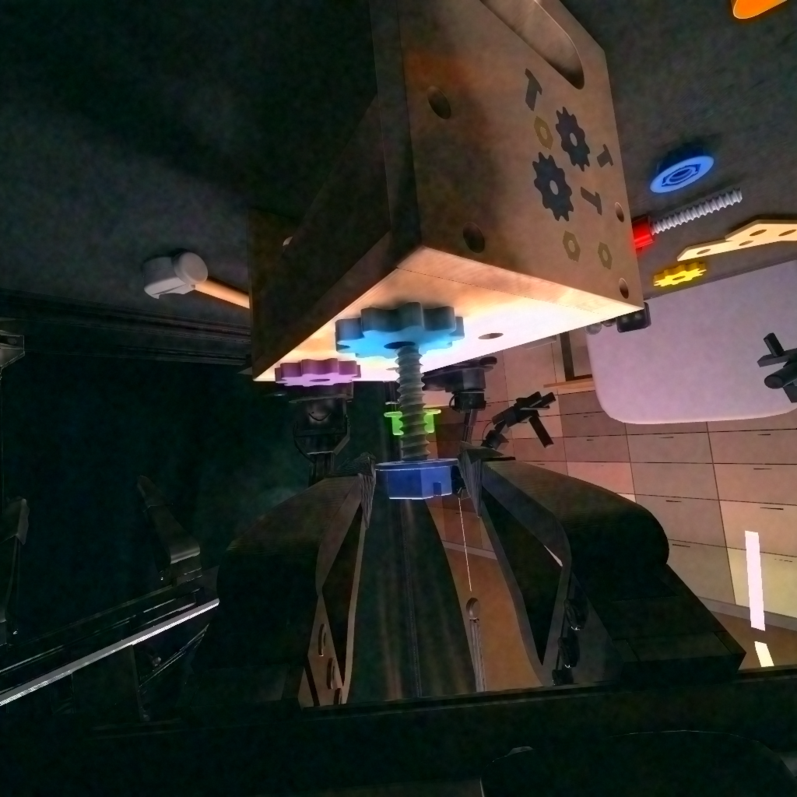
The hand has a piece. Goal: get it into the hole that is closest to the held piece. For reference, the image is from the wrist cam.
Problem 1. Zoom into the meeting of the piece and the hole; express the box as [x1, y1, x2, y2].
[350, 330, 480, 460]
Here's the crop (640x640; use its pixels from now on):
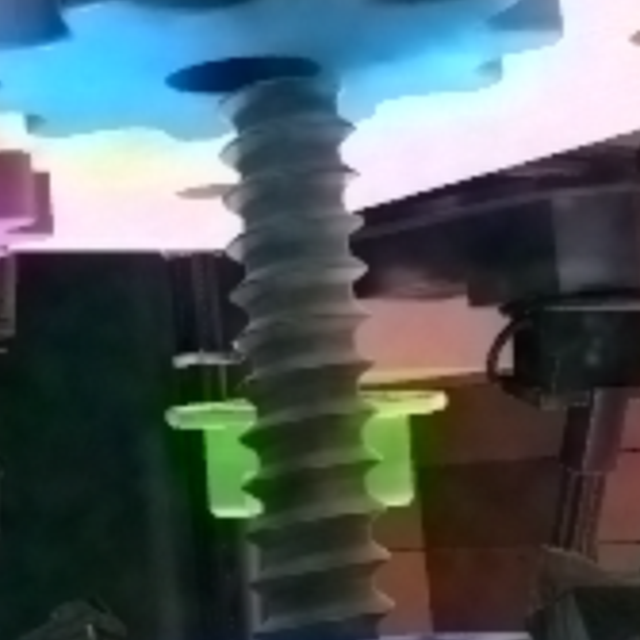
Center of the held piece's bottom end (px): (278, 91)
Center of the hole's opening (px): (242, 76)
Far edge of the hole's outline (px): (245, 93)
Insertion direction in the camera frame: [-0.09, -0.99, 0.08]
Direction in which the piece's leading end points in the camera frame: [-0.07, -0.99, 0.15]
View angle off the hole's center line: 77 degrees
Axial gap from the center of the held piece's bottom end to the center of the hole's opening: 1.6 mm
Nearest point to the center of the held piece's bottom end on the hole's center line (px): (244, 94)
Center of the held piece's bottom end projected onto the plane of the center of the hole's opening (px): (276, 73)
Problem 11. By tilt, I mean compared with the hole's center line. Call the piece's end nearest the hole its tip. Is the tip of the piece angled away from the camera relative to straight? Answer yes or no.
yes
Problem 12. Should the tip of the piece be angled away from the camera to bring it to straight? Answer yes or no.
no
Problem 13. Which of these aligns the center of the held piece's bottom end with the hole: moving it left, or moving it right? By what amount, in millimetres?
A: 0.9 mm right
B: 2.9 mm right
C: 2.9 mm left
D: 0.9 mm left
C
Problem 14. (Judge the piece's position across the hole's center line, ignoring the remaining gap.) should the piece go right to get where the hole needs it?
no
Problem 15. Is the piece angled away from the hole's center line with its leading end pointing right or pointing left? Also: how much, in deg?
1 degree right
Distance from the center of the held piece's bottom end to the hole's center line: 2.9 mm
